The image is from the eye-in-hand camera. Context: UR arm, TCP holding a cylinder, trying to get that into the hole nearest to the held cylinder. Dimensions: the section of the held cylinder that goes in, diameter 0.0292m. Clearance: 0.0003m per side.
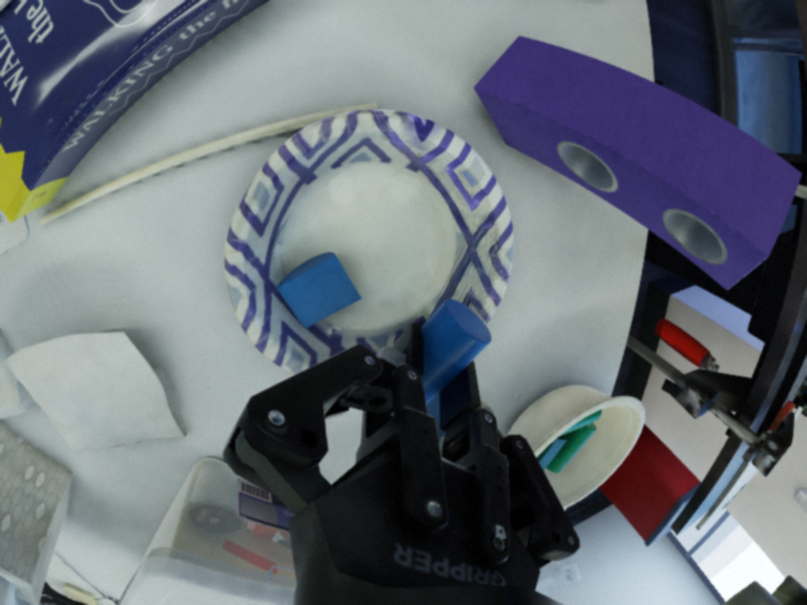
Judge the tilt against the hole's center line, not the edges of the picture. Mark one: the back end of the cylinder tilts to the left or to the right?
left

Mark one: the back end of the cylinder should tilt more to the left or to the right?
right

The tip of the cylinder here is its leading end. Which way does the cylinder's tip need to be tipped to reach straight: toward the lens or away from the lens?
Away from the lens, by 13°.

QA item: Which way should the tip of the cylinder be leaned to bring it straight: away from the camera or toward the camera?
The tip should be leaned 13° away from the camera.
